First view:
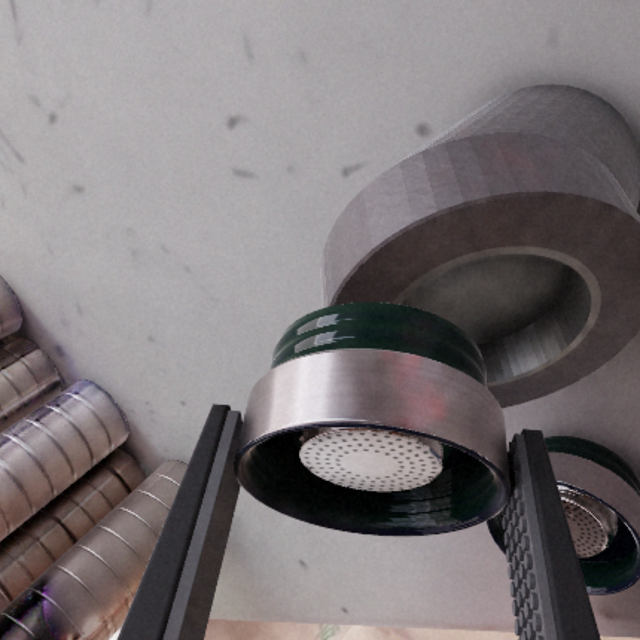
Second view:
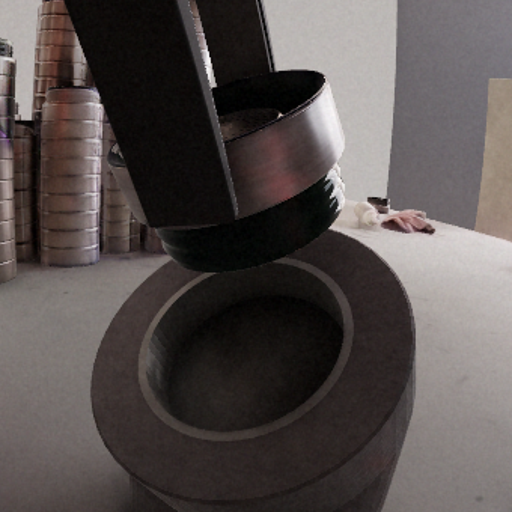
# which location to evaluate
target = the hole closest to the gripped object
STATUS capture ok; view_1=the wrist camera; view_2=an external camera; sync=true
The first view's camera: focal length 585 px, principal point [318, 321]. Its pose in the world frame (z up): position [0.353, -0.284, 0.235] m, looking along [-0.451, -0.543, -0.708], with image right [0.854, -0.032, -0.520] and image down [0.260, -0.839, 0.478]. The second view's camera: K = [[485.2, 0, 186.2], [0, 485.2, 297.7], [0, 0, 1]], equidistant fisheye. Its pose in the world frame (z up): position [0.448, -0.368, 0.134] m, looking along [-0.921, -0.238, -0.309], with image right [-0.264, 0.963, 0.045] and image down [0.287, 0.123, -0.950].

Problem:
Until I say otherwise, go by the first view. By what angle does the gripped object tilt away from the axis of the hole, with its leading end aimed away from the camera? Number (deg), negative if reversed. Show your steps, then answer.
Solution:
Leading end at [376, 366]
30 mm back along its center line: [369, 463]
If it were straight, that would be at [389, 461]
The difference has a component of 0.6 px away from the camera
At about 1.9 px/mm, that's 0.6 / 1.9 = 0.3 mm
Its back end leans asin(0.3 / 30) = 1° that way, so its leading end points towards the camera
=> -1

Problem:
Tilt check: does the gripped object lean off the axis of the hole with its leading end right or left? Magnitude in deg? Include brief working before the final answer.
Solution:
Leading end at [376, 366]
30 mm back along its center line: [369, 463]
If it were straight, that would be at [389, 461]
The difference has a component of 20.3 px left
At about 3.87 px/mm, that's 20.3 / 3.87 = 5.2 mm
Its back end leans asin(5.2 / 30) = 10° that way, so its leading end points right
=> Right, 10°

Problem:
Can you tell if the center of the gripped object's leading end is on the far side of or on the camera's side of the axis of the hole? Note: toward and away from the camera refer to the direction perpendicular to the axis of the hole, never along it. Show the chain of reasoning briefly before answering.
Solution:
The first view: leading end at [376, 366], hole at [488, 327]
The second view: leading end at [253, 216], hole at [240, 337]
Let g be the gap along the axis, d the offset away from the first view's camera, and s the offset to the right in the first view
s ≈ -34.5 mm
In the first view it looks 2.3 mm out along the axis: 0.79 g + 0.61 d + 0.07 s = 2.3
In the second view it looks 21.4 mm across the axis (right is positive): -0.96 d - 0.29 s = 21.4
Solving: g = 15.1 mm, d = -11.9 mm
=> Camera's side
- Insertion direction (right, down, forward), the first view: [-0.04, -0.75, 0.66]
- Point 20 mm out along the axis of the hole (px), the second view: [218, 293]
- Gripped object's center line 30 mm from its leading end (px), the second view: [221, 131]
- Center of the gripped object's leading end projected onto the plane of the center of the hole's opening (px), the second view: [266, 250]
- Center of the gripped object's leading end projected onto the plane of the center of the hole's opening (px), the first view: [371, 327]
